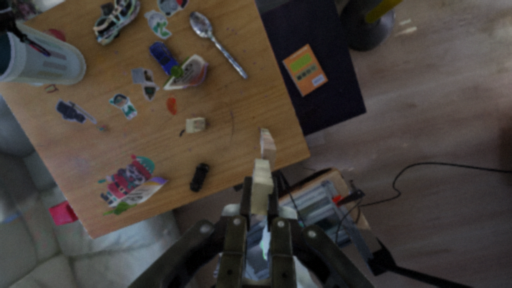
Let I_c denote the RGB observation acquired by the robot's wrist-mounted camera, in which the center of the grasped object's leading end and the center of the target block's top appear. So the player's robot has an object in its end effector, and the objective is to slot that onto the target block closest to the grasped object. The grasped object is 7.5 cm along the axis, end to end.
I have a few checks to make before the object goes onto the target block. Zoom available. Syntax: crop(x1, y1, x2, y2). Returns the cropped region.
crop(210, 130, 310, 230)
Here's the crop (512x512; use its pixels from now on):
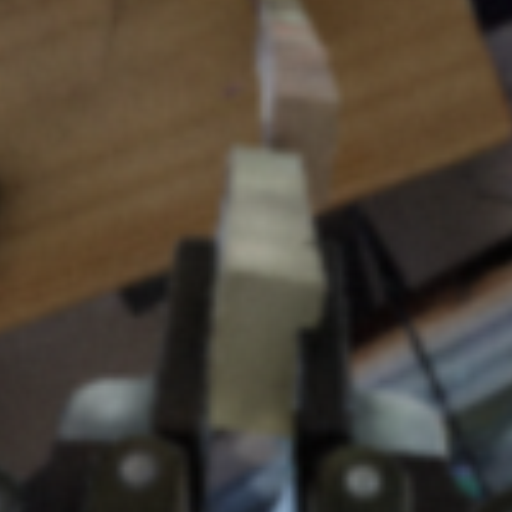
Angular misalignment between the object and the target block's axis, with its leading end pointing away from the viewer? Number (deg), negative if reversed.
+1
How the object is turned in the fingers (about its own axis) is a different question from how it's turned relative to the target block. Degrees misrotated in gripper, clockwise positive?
+7°
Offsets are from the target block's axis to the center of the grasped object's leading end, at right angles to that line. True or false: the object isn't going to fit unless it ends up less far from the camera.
True
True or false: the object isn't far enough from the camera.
False
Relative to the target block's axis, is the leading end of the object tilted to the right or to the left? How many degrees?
Left, 1°
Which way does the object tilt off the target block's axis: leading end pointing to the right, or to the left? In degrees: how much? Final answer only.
Left, 1°
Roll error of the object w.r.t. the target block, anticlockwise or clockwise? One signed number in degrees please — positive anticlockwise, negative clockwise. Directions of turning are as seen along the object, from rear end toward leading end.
-3
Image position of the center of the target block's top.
(301, 153)
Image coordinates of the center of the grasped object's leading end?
(256, 203)
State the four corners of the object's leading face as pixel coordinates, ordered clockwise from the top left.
(231, 143), (299, 154), (281, 261), (214, 251)
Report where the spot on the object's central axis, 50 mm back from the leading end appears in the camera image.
(257, 292)
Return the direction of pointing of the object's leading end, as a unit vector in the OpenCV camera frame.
[0.02, -0.17, 0.99]
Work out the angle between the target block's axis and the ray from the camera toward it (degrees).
16°
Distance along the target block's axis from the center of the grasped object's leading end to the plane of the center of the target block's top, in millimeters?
Hard to tell from this far: roughly 0 to 20 mm. A closer look would help.
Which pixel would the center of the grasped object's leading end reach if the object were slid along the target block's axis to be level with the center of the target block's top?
(256, 198)
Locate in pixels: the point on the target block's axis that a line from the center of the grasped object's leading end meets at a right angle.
(301, 157)
